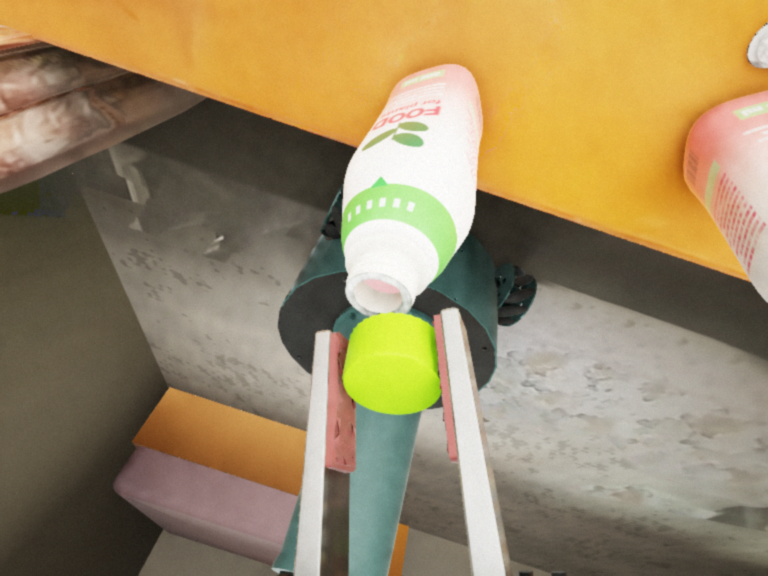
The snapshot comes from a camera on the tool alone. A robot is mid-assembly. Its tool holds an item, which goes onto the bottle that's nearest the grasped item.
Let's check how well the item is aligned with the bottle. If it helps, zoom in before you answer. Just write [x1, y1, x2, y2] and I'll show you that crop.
[250, 210, 490, 450]
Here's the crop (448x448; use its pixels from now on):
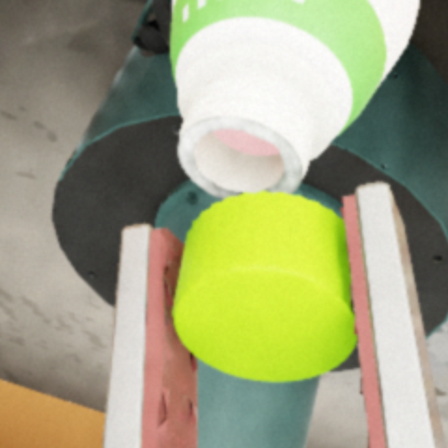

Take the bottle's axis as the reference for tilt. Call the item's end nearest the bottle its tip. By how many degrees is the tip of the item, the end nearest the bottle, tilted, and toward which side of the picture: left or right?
5.9° to the left

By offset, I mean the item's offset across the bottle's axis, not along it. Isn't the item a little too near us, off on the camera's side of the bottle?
No

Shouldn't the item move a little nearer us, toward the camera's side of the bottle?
Yes

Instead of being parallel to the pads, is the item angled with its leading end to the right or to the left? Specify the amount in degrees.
0.3 degrees right

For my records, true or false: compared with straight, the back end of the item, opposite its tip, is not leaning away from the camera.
True

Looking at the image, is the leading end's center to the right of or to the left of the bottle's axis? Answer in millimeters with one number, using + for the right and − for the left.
10.6
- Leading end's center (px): (272, 255)
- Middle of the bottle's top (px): (239, 163)
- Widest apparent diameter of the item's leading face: 176 px
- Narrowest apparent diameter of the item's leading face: 118 px
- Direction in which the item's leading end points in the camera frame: [0.10, -0.63, 0.77]
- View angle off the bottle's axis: 49.0 degrees

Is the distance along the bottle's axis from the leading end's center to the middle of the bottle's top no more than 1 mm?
No
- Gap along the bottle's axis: 18.0 mm
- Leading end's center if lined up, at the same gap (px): (216, 236)
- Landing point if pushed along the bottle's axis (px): (290, 181)
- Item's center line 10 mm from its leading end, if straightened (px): (260, 303)
